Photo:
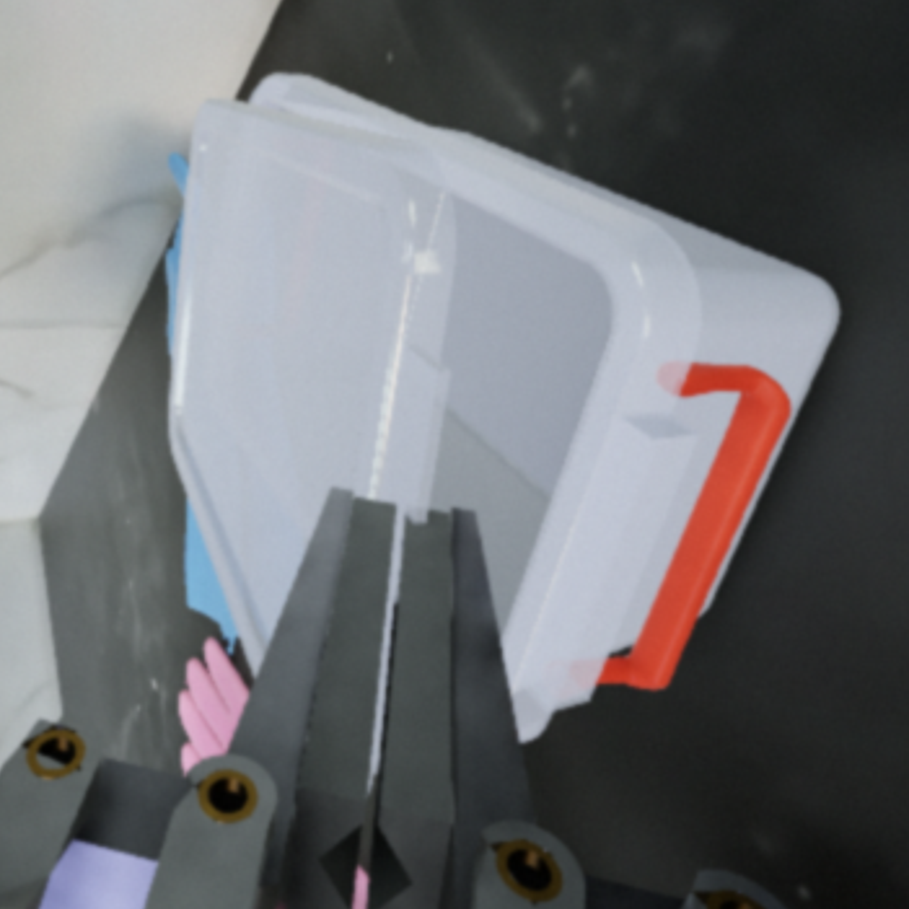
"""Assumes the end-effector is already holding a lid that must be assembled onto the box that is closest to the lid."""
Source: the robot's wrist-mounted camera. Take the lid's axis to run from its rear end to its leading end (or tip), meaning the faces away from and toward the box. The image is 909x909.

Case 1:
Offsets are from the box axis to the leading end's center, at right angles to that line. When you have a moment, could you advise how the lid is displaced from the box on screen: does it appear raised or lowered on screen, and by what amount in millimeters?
Lowered, 2.2 mm
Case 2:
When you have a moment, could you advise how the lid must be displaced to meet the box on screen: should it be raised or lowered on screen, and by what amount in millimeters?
Raised, 2.2 mm
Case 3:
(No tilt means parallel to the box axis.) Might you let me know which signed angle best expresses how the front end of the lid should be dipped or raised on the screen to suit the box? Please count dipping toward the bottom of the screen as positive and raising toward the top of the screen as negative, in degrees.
-3°
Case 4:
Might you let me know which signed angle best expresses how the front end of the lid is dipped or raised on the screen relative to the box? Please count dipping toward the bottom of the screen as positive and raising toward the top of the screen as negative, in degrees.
+3°
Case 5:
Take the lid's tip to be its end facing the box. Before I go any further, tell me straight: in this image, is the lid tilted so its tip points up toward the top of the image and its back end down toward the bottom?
No
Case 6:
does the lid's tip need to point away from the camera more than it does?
yes
